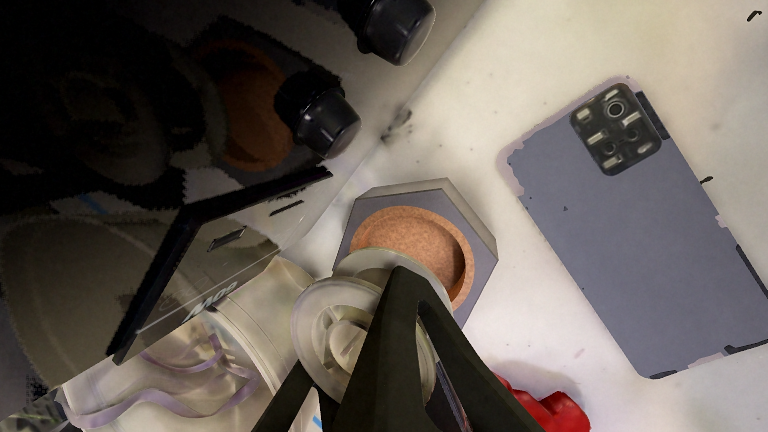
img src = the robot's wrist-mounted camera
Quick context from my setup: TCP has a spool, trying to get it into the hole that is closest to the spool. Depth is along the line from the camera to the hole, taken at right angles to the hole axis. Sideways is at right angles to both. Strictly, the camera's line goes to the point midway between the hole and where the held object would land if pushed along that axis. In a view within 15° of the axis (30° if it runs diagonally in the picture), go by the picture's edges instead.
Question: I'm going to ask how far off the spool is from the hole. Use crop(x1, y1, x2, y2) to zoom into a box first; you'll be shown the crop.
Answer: crop(280, 170, 500, 390)
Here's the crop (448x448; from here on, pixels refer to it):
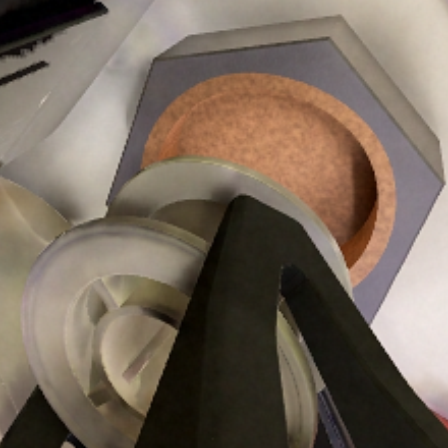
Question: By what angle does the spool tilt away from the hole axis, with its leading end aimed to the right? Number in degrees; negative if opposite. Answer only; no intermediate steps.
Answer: 9.2
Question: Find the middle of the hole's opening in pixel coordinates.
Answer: (262, 195)
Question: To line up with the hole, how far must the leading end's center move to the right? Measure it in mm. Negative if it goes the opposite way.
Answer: 0.5
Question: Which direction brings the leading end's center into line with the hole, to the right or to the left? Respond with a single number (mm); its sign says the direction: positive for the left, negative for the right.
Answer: -0.5
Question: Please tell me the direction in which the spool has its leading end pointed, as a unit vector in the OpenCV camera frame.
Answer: [0.42, -0.25, 0.87]
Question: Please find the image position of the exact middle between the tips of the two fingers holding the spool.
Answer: (166, 295)
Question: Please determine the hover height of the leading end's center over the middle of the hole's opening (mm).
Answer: 38.6 mm
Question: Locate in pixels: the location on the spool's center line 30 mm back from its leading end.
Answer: (149, 365)
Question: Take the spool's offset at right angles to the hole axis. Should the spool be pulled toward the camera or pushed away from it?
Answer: pulled
